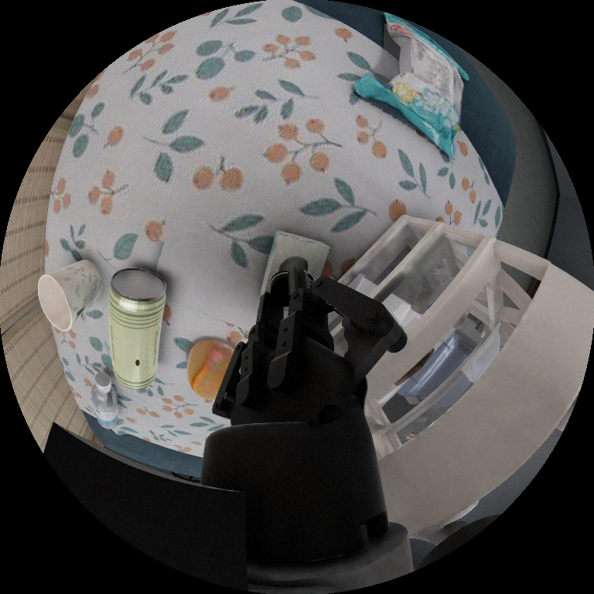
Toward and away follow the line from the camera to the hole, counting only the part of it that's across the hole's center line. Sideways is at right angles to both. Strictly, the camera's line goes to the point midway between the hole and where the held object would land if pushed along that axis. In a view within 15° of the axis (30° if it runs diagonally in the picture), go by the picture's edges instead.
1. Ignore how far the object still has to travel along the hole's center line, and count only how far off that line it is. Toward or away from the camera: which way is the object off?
Away from the camera

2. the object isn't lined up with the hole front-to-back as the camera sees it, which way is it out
back, away from the camera

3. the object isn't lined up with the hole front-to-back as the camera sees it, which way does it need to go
forward, toward the camera

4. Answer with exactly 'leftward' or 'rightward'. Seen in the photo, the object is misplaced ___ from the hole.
leftward

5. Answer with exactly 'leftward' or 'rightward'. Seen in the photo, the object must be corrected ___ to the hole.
rightward

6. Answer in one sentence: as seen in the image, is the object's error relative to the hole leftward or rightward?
Its error is leftward.
